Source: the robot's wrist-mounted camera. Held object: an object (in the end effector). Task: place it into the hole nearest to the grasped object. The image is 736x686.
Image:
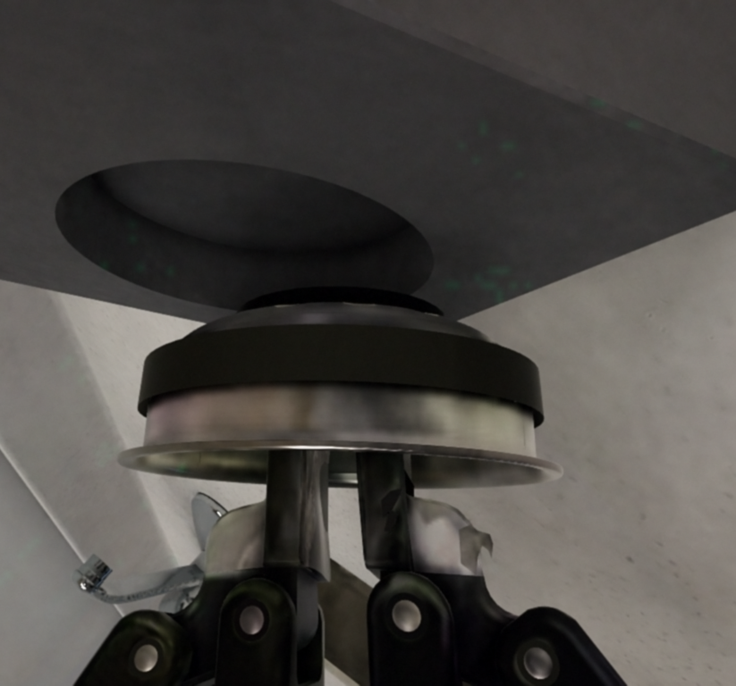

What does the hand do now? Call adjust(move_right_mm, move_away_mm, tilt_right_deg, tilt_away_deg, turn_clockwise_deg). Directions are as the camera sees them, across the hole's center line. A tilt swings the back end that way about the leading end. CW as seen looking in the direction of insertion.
adjust(-20.7, 5.8, -4, 0, 0)
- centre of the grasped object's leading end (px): (340, 322)
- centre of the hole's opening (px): (247, 257)
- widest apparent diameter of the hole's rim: 383 px
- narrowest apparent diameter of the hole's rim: 147 px
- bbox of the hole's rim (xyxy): [54, 159, 433, 315]
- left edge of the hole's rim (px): (62, 235)
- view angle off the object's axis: 73 deg
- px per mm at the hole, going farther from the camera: 1.8
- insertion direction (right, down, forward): [0.10, -0.96, 0.27]
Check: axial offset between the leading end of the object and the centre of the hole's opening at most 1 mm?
no
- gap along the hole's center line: 14.0 mm
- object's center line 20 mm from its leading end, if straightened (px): (331, 419)
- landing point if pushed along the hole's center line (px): (346, 258)
